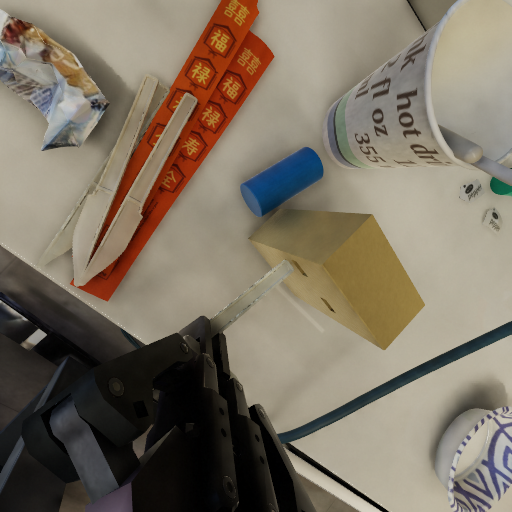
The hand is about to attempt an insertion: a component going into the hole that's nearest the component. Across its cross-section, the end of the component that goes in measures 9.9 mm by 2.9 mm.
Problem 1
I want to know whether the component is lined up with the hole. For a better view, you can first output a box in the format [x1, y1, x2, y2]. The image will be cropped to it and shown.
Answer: [240, 220, 340, 320]
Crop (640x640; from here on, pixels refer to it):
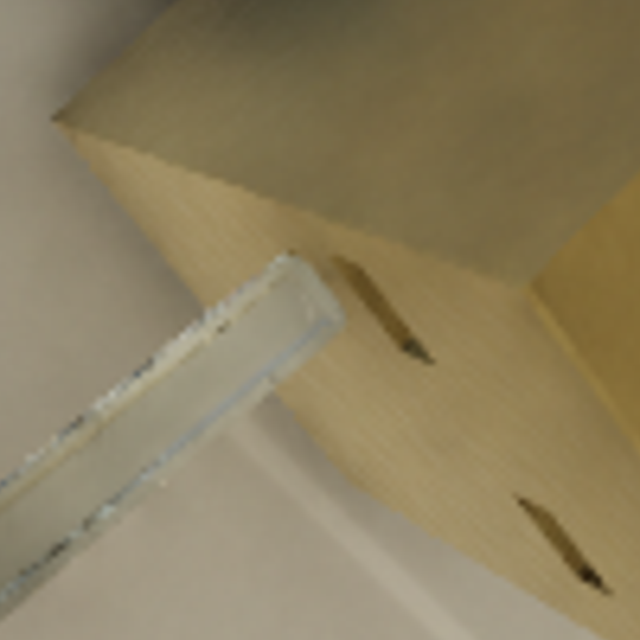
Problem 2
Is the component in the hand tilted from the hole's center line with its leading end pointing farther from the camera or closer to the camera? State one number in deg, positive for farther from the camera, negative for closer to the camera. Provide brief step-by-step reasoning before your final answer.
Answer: If it were straight, the component would be seen about 77° from end-on
It's seen about 87° from end-on
Its tail end leans 87 - 77 = 10° farther from the camera, so its leading end points closer to the camera
Answer: -10
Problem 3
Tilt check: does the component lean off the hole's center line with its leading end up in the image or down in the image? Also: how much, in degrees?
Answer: down, 5 degrees
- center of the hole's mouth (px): (380, 308)
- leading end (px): (322, 282)
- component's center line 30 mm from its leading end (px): (88, 476)
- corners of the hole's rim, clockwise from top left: (322, 249), (359, 264), (439, 368), (400, 350)
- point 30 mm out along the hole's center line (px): (161, 524)
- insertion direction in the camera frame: [0.72, -0.68, 0.16]
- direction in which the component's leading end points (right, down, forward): [0.77, -0.64, -0.02]
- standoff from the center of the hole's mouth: 2.0 mm
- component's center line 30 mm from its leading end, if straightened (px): (104, 495)
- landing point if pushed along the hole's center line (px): (336, 269)
